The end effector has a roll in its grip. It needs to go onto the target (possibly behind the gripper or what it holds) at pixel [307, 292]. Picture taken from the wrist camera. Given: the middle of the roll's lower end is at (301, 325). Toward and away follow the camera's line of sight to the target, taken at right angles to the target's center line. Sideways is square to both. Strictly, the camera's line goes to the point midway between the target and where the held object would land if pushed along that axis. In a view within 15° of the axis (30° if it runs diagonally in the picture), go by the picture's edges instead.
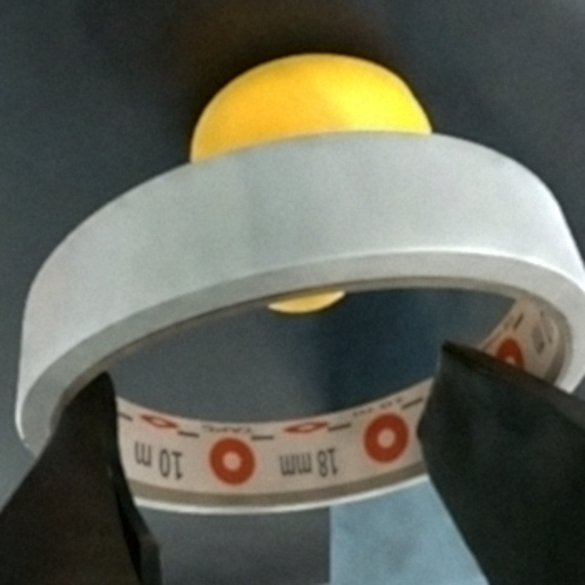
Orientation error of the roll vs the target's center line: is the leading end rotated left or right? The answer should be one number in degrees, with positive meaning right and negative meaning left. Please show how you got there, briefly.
Leading end at (301, 325)
10 mm back along its center line: (310, 381)
If it were straight, that would be at (312, 378)
The difference has a component of 2.9 px left
At about 6.44 px/mm, that's 2.9 / 6.44 = 0.5 mm
Its back end leans asin(0.5 / 10) = 3° that way, so its leading end points right
Final answer: +3
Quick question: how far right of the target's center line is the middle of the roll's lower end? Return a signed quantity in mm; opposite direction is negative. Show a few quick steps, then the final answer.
Leading end at (301, 325), target at (307, 292)
Gap along the axis ≈ 7.7 mm
Pushed straight on, it lands at (293, 287)
Its miss has a component of 12.7 px left
Scale that way ≈ 5.87 px/mm
Offset = 12.7 / 5.87 = 2.2 mm
Final answer: -2.2
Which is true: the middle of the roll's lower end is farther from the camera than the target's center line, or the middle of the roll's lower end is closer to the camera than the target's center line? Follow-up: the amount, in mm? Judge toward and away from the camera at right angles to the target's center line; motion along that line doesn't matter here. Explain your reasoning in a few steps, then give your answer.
Leading end at (301, 325), target at (307, 292)
Gap along the axis ≈ 7.7 mm
Pushed straight on, it lands at (293, 287)
Its miss has a component of 8.5 px closer to the camera
Scale that way ≈ 3.45 px/mm
Offset = 8.5 / 3.45 = 2.5 mm
Final answer: Closer, 2.5 mm
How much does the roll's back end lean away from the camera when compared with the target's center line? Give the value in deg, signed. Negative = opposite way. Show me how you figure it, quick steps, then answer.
If it were straight, the roll would be seen about 57° from end-on
It's seen about 60° from end-on
Its back end leans 60 - 57 = 3° farther from the camera, so its leading end points closer to the camera
Final answer: +3
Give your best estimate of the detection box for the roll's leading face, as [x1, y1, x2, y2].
[25, 122, 564, 434]
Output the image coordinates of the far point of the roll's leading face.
(324, 426)
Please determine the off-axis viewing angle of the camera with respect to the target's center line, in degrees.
55°
